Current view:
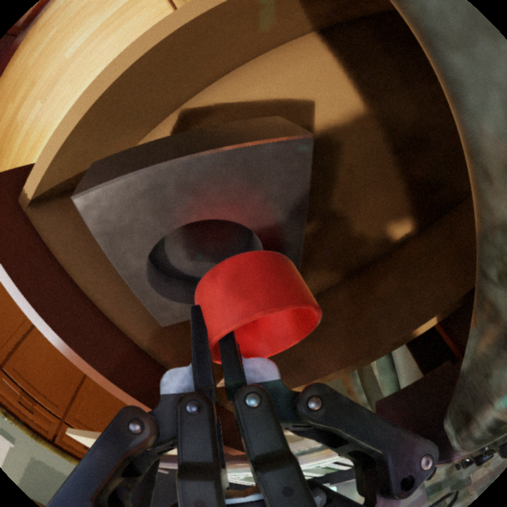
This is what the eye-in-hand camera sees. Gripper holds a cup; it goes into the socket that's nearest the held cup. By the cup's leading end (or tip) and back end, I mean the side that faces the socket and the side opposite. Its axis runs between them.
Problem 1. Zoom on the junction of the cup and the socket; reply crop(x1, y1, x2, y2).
crop(50, 130, 330, 410)
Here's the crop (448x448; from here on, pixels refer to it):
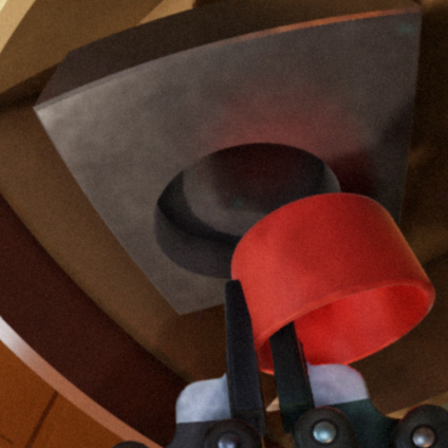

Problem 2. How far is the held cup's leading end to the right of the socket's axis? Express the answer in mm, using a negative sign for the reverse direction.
15.5

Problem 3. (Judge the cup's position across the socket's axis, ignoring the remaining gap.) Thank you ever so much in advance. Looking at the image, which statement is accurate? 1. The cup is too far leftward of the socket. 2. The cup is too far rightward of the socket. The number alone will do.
2

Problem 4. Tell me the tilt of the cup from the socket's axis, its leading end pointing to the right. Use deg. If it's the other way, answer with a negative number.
0

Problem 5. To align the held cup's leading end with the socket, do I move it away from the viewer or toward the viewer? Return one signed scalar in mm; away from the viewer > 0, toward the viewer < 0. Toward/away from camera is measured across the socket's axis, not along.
-11.8

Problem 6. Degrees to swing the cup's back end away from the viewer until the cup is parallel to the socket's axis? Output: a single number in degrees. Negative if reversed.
0
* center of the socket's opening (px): (250, 222)
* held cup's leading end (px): (312, 248)
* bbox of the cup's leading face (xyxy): [232, 189, 385, 292]
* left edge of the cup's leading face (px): (236, 273)
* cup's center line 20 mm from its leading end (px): (333, 303)
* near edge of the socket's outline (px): (221, 149)
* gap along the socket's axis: 7.5 mm
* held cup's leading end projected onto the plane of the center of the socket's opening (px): (305, 230)
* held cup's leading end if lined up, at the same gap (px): (255, 242)
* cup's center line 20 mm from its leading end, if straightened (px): (333, 303)
